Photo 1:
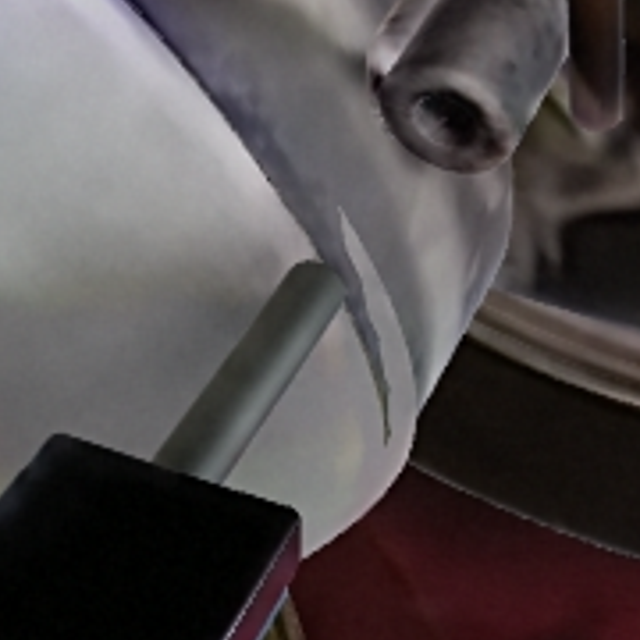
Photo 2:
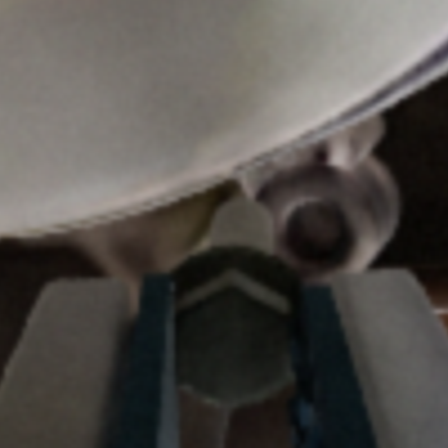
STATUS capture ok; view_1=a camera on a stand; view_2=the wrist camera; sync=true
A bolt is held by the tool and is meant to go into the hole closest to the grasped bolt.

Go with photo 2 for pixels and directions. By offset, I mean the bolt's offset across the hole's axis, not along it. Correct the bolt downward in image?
Yes

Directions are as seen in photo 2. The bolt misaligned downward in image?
No

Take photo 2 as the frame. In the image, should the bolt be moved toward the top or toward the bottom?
Bottom

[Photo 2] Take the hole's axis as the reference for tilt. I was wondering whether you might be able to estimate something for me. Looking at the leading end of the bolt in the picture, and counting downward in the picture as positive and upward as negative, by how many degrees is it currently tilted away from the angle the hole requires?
-4°

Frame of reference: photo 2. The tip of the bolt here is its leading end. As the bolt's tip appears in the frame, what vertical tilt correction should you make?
Tip tilted down

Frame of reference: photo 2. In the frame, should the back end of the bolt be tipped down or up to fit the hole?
up

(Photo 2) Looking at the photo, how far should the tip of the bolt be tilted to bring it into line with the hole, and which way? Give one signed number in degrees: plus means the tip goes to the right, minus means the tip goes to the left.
11°

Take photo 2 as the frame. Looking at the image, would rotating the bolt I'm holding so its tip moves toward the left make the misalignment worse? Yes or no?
Yes

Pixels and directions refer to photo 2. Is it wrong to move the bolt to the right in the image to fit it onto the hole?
No

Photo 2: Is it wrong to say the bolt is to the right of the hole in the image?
Yes
